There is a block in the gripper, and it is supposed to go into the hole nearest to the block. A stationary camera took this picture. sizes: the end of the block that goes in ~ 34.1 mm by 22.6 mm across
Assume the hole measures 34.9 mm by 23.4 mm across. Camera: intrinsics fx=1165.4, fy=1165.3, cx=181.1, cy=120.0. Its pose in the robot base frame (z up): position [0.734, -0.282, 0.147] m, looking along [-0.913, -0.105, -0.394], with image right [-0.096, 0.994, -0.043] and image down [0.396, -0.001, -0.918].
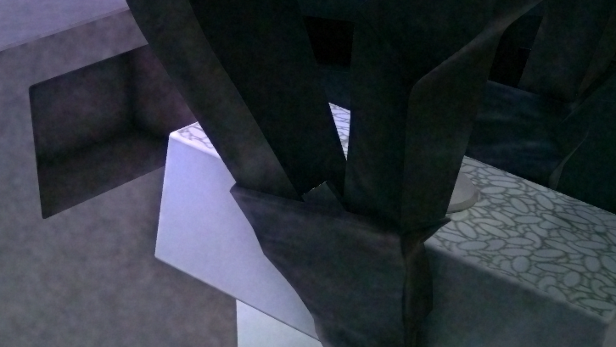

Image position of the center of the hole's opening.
[119, 121]
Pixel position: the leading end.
[221, 167]
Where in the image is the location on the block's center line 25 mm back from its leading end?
[347, 221]
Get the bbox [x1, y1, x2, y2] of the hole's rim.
[28, 28, 196, 220]
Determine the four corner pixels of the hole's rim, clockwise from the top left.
[28, 86], [191, 28], [196, 151], [42, 220]
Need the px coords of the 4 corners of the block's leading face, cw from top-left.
[167, 132], [285, 84], [266, 197], [152, 258]
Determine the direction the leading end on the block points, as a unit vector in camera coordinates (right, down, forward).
[-0.79, -0.32, 0.53]
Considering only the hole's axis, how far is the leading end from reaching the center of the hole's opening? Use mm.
11.6 mm
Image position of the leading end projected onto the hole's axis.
[165, 140]
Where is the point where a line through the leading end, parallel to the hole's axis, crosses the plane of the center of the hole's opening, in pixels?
[175, 149]
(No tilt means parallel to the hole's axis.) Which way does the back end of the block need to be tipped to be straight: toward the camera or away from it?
The back end needs to be tipped toward the camera.
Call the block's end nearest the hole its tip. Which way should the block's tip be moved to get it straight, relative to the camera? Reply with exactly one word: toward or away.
away
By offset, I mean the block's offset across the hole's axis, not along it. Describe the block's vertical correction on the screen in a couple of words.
Move it up
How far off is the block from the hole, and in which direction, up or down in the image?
0.8 mm down
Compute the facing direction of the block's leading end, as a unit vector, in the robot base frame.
[-0.54, -0.84, 0.12]
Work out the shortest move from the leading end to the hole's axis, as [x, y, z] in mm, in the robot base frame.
[9.3, -8.1, 9.4]
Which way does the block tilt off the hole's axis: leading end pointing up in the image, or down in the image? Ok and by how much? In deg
1 deg up
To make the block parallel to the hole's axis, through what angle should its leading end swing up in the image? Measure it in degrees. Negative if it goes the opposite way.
-1
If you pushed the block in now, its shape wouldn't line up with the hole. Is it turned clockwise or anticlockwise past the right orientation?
It's turned clockwise past it.
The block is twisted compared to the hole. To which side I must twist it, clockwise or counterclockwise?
Counterclockwise
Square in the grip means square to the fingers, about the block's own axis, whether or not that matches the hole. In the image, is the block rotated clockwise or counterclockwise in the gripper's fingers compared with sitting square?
clockwise
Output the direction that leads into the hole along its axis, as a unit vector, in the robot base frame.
[-0.66, -0.75, 0.00]
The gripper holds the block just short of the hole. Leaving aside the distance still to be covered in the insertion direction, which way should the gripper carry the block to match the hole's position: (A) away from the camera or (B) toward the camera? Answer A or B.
B
